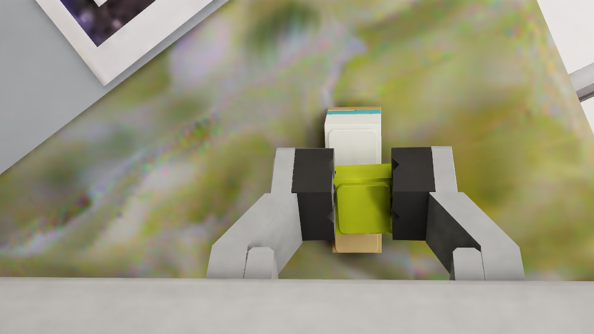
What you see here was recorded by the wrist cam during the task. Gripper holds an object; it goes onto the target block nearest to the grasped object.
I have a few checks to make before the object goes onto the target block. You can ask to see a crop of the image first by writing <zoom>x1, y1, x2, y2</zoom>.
<zoom>300, 110, 450, 260</zoom>
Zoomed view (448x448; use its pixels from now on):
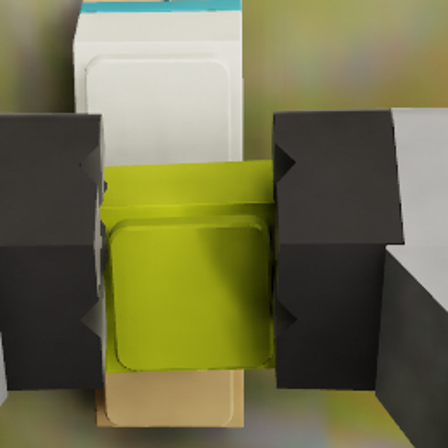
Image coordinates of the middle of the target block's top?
(158, 168)
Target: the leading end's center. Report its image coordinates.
(192, 243)
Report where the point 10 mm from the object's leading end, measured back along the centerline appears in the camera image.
(191, 291)
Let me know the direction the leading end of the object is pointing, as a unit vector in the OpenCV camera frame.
[0.09, -0.38, 0.92]
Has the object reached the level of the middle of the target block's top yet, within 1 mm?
No
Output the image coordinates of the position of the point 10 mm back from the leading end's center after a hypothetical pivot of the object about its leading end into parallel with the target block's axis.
(190, 290)
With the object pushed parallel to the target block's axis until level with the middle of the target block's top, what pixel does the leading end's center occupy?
(194, 197)
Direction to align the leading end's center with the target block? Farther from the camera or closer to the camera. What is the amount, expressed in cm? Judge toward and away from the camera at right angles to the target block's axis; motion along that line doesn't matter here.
Closer, 0.3 cm
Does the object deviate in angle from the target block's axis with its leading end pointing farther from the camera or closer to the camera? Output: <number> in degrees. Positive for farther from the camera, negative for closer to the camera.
-1
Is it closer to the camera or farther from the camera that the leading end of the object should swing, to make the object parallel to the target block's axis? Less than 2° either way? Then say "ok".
ok
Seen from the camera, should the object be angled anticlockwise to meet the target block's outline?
No
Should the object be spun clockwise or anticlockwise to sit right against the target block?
clockwise
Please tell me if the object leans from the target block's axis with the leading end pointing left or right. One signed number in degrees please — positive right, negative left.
-1
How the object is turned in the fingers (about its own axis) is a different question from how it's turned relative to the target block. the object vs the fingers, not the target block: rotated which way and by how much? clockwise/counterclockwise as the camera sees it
counterclockwise, 2°
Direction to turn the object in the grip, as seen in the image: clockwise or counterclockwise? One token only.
clockwise
